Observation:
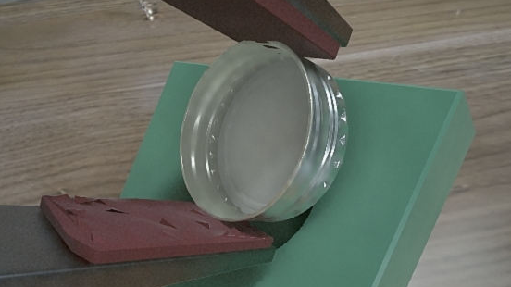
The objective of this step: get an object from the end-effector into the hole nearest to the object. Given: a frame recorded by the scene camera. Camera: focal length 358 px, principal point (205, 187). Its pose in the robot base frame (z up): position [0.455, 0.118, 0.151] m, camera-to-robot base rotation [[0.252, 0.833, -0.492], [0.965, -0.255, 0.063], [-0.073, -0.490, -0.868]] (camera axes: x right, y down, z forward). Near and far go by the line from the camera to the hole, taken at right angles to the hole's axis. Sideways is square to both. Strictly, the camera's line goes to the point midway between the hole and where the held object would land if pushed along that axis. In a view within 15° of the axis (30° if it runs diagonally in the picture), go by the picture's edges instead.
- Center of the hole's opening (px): (245, 180)
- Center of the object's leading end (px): (274, 141)
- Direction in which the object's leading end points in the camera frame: [0.77, 0.10, 0.63]
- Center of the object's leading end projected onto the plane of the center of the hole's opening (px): (284, 148)
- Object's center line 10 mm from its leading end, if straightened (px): (250, 126)

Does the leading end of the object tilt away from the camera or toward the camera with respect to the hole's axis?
Toward

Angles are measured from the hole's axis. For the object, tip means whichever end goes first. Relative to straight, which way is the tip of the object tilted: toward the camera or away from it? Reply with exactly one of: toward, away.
toward

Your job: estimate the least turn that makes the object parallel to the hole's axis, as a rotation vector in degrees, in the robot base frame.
[-12, -2, -1]

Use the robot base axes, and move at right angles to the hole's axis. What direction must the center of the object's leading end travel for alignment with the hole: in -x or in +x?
+x

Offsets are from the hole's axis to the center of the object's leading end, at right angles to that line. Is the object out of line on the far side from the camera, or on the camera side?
On the camera side, 6.0 mm.

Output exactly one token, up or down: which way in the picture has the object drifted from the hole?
up

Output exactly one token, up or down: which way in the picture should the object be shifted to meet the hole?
down

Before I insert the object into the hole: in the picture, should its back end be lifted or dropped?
Lifted

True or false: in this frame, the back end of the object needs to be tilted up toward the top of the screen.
True
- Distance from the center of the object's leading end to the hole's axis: 13.2 mm
